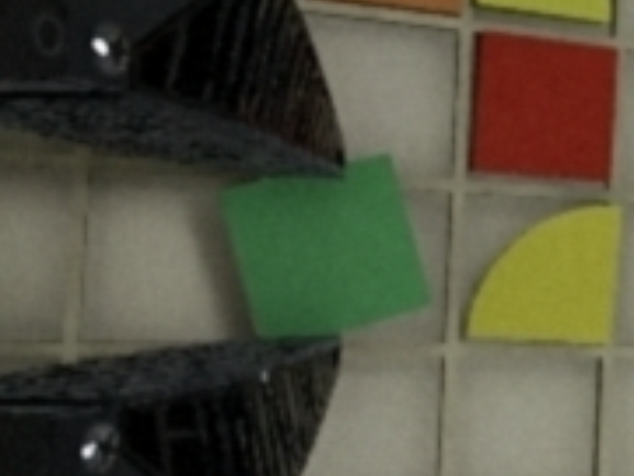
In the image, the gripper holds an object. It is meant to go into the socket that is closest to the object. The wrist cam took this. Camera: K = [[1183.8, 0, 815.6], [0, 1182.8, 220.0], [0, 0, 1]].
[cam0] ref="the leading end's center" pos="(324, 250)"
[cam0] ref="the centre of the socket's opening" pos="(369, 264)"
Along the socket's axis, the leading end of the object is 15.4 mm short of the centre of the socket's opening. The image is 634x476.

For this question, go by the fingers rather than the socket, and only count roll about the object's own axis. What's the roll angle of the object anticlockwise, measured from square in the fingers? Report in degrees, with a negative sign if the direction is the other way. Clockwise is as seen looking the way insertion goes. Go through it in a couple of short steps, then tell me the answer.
Across its leading end, its midline runs from (301, 172) to (346, 327)
Square in the fingers, that would run from (325, 170) to (322, 331)
So it's rolled about 16° anticlockwise
So: 16
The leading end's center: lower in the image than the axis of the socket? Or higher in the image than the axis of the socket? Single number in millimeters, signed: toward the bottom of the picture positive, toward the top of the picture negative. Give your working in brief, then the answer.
Leading end at (324, 250), socket at (369, 264)
Gap along the axis ≈ 15.4 mm
Pushed straight in, it lands at (316, 251)
Its miss has a component of 13.9 px toward the top of the picture
Scale that way ≈ 5.65 px/mm
Offset = 13.9 / 5.65 = 2.5 mm
So: -2.5
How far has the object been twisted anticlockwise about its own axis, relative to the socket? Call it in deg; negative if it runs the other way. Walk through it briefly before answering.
Across its leading end, its midline runs from (301, 172) to (346, 327)
Matched to the socket, that would run from (328, 170) to (319, 331)
So it's rolled about 18° anticlockwise
So: 18
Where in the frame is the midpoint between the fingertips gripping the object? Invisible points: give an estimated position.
(317, 257)
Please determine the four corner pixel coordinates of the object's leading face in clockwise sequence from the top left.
(214, 192), (382, 154), (424, 304), (262, 353)
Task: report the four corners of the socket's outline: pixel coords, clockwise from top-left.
(288, 180), (454, 190), (446, 344), (278, 343)
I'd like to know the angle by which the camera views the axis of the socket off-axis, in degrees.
7
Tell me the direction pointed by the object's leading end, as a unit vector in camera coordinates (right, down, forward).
[-0.55, 0.04, 0.83]
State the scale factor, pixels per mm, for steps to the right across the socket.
5.9
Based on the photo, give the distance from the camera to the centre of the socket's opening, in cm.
22.6 cm
